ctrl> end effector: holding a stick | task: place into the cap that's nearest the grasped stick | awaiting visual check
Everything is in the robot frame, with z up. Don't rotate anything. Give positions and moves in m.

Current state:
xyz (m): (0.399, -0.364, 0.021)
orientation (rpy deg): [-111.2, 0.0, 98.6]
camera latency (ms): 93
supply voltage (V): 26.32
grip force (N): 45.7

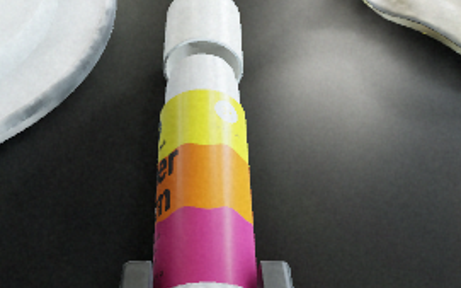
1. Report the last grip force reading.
45.7 N
